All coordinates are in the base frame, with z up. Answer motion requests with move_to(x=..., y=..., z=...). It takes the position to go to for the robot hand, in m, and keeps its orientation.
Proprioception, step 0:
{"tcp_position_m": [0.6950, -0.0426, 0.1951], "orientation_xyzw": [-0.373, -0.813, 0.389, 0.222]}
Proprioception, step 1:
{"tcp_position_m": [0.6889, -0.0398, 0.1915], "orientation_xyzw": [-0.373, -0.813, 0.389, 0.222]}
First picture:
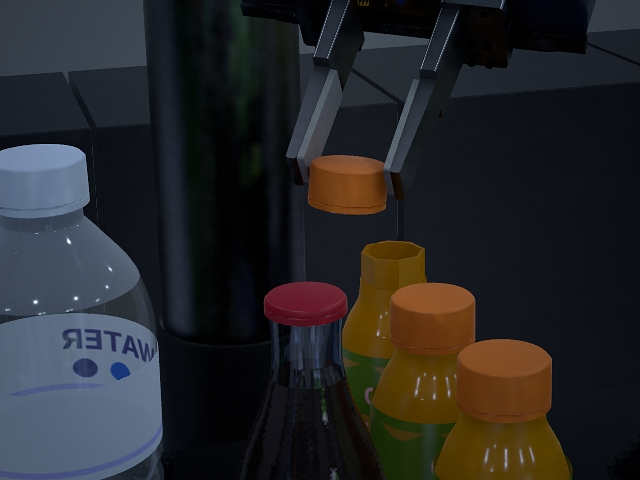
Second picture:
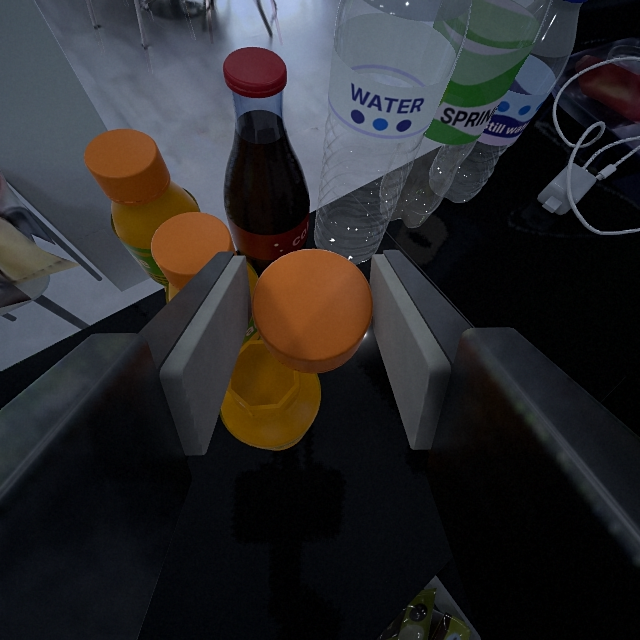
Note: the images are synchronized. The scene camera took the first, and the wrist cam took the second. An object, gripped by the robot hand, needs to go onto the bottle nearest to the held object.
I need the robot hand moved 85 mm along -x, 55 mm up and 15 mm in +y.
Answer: move_to(x=0.6039, y=-0.0248, z=0.2465)

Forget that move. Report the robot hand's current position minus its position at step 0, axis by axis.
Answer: [-0.0061, 0.0028, -0.0036]
